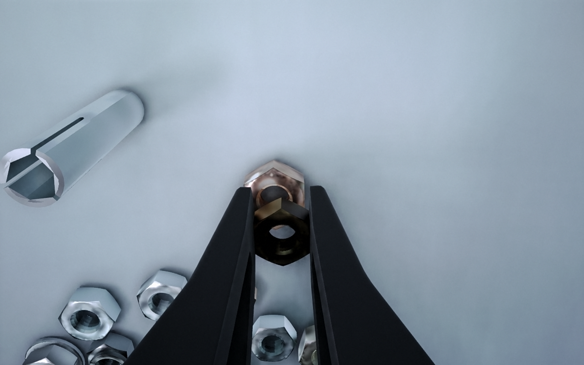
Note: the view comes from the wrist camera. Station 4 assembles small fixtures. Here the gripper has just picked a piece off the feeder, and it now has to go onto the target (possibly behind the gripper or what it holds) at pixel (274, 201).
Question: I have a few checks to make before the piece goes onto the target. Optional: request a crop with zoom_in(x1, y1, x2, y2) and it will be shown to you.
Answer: zoom_in(150, 120, 330, 300)
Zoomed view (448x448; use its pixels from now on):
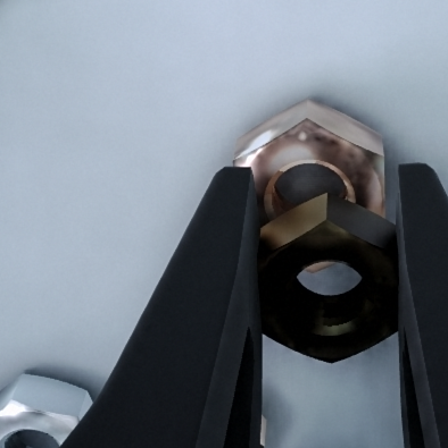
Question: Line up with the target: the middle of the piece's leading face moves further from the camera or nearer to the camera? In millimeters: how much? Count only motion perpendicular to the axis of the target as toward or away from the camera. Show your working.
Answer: Leading end at (329, 260), target at (310, 201)
Gap along the axis ≈ 2.6 mm
Pushed straight on, it lands at (329, 249)
Its miss has a component of 47.3 px further from the camera
Scale that way ≈ 8.4 px/mm
Offset = 47.3 / 8.4 = 5.6 mm
So: 5.6 mm nearer
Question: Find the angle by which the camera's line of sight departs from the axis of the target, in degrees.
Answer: 25
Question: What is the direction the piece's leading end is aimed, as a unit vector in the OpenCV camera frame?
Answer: [-0.01, -0.43, 0.90]
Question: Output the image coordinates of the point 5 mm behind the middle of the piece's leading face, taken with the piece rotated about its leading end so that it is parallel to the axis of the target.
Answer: (329, 284)
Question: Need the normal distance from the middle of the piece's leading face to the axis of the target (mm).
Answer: 6.0
